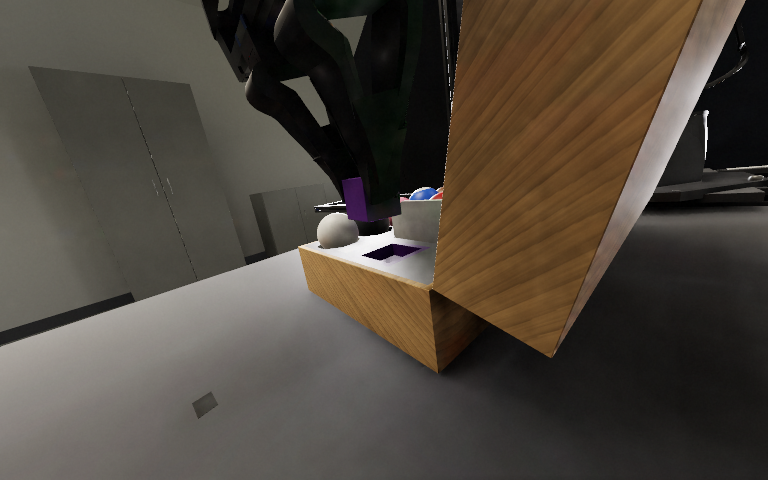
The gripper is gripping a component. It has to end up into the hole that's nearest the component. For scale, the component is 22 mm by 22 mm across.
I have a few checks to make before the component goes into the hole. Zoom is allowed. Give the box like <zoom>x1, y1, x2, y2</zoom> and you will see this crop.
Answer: <zoom>310, 180, 440, 310</zoom>
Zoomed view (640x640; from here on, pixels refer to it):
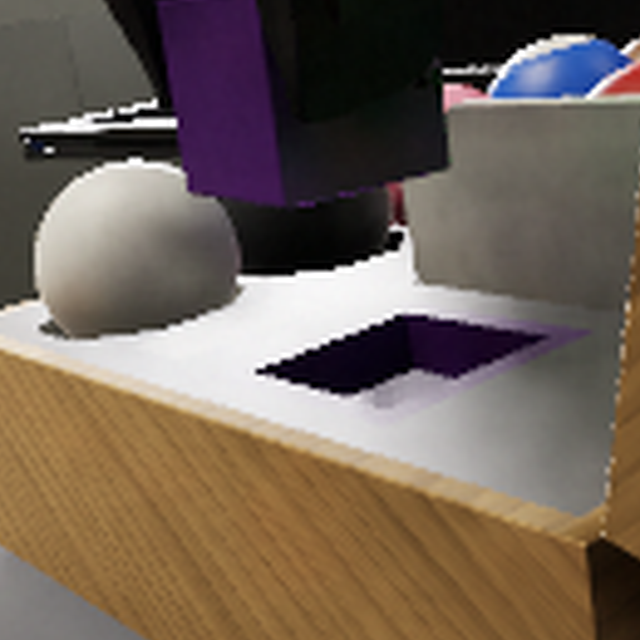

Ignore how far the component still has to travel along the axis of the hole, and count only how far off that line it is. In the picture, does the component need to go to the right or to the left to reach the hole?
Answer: It needs to go to the right.

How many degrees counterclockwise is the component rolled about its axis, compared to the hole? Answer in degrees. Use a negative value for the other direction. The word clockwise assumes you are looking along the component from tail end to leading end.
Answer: -3
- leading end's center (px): (317, 182)
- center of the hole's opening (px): (397, 354)
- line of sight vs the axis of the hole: 72°
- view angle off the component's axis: 81°
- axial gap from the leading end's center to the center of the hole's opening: 21 mm
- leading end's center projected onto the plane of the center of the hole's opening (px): (346, 360)
